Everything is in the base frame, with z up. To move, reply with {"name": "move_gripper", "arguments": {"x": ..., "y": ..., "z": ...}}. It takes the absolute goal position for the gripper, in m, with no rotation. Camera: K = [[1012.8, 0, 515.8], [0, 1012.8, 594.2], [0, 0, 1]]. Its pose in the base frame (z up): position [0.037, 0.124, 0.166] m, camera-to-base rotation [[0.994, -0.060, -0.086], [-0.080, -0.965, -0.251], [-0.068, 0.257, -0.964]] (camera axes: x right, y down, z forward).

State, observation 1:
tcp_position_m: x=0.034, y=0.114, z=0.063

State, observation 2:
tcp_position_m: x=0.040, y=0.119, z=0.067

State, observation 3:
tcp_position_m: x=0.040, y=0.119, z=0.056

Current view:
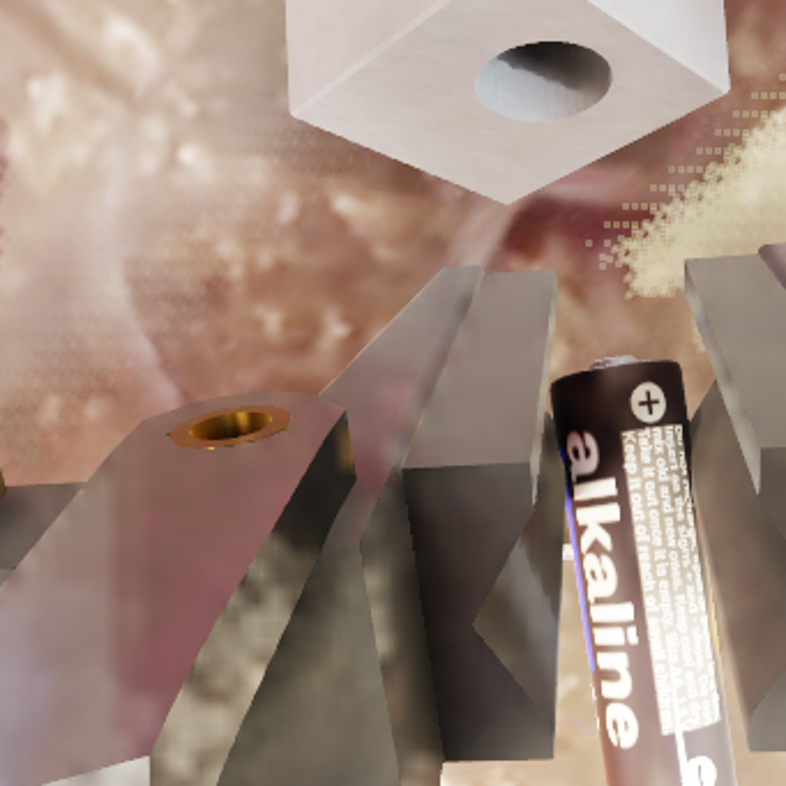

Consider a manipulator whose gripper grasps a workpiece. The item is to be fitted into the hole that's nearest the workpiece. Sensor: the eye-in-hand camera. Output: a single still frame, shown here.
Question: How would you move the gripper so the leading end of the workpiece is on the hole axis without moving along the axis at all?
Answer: {"name": "move_gripper", "arguments": {"x": 0.035, "y": 0.119, "z": 0.057}}
